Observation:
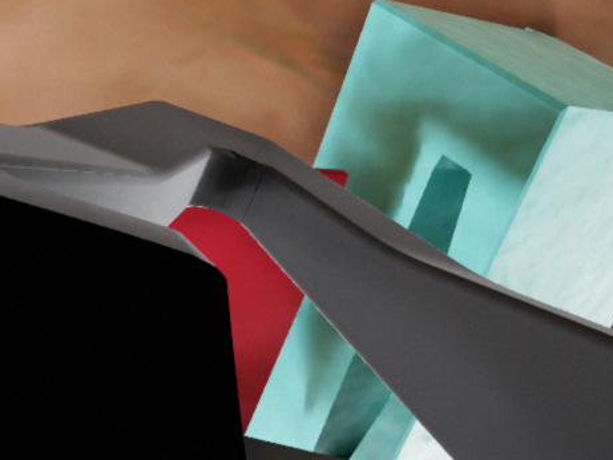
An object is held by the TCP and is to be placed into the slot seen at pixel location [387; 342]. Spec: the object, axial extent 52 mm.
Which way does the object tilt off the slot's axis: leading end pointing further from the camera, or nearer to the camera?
Nearer

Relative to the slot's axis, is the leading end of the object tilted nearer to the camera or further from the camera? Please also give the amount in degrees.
10.5° nearer
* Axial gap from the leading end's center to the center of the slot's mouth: 9.2 mm

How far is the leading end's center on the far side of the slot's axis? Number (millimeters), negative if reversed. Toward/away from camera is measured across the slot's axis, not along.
+6.4

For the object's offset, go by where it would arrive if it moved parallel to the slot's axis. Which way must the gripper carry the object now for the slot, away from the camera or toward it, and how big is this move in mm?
Toward the camera, 6.4 mm.
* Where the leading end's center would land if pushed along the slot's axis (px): [350, 320]
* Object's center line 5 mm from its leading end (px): [253, 321]
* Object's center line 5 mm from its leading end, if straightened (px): [256, 330]
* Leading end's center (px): [291, 326]

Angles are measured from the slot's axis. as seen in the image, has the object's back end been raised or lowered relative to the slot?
it's been raised.

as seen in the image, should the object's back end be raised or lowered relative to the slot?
it should be lowered.
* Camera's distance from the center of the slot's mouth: 10.0 cm
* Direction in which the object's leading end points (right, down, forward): [0.89, 0.19, 0.41]
